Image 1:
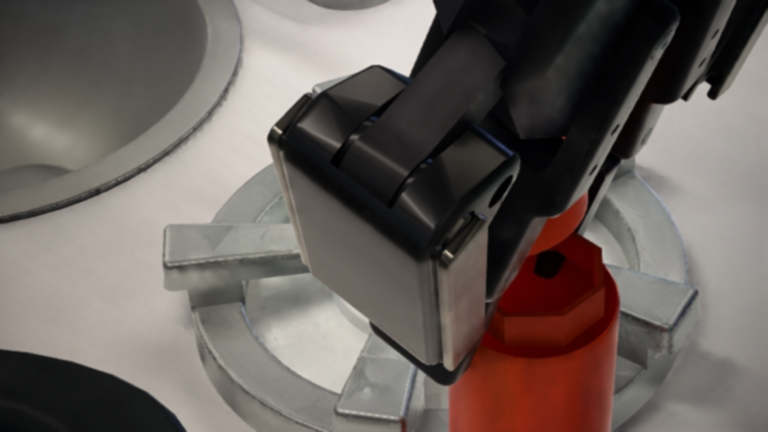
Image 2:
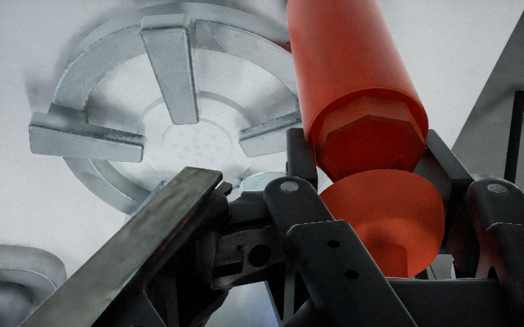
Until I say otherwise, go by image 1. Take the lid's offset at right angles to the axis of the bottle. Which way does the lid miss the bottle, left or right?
left
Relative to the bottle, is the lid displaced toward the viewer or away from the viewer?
Away from the viewer
